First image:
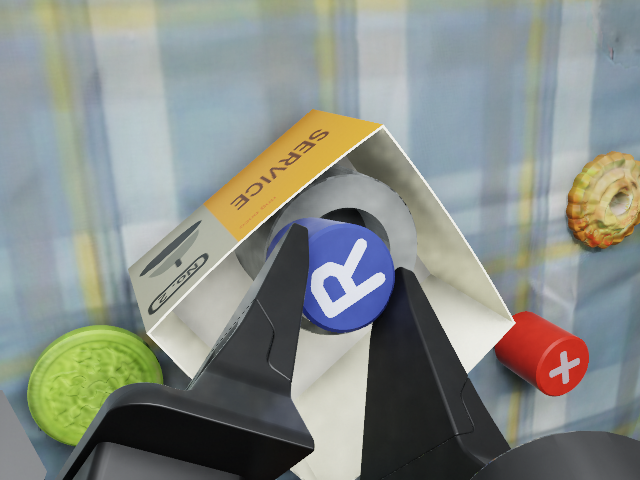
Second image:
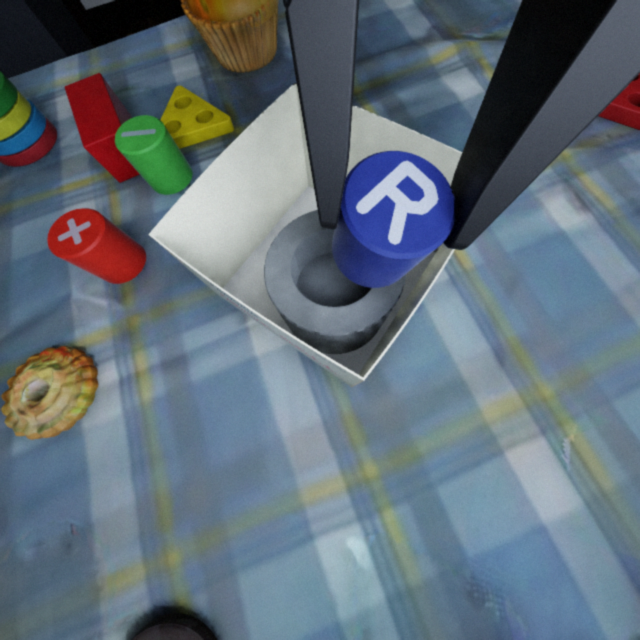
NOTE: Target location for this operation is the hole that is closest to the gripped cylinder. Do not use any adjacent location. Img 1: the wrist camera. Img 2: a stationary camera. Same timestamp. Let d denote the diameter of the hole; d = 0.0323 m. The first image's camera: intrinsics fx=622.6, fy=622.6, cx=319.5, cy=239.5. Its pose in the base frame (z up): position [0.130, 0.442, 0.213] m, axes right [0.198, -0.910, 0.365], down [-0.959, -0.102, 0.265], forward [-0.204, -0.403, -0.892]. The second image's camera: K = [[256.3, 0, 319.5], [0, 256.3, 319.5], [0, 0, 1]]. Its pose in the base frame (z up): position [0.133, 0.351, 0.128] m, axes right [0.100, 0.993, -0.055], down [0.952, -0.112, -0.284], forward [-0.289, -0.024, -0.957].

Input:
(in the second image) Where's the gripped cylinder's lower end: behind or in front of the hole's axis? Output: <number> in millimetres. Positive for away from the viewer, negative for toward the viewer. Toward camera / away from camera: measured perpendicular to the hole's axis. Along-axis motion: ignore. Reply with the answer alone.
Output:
4.9
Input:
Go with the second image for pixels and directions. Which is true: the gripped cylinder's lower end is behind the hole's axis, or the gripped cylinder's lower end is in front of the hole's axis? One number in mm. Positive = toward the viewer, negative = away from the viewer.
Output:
-4.9
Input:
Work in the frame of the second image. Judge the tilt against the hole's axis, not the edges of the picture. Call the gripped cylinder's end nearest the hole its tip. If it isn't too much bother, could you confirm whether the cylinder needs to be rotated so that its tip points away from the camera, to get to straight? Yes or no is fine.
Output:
No
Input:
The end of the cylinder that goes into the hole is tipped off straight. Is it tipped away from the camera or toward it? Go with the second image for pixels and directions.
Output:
away
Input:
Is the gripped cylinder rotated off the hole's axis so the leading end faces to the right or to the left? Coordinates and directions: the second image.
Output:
left
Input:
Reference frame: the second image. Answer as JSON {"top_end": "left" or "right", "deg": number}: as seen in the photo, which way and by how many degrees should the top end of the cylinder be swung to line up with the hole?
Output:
{"top_end": "left", "deg": 7}
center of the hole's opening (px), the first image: (344, 257)
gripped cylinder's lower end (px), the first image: (310, 264)
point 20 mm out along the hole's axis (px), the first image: (372, 278)
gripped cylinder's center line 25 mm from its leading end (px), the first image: (340, 277)
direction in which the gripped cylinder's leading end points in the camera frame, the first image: [-0.32, -0.10, 0.94]
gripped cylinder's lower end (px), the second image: (371, 249)
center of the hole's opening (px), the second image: (333, 265)
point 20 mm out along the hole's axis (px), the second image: (333, 232)
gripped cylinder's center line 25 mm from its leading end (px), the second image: (395, 209)
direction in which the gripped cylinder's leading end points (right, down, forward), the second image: [-0.04, 0.13, 0.99]
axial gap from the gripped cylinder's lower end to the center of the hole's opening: 5.6 mm
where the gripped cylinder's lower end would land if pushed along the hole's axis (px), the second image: (369, 257)
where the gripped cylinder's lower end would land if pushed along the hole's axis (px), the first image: (304, 258)
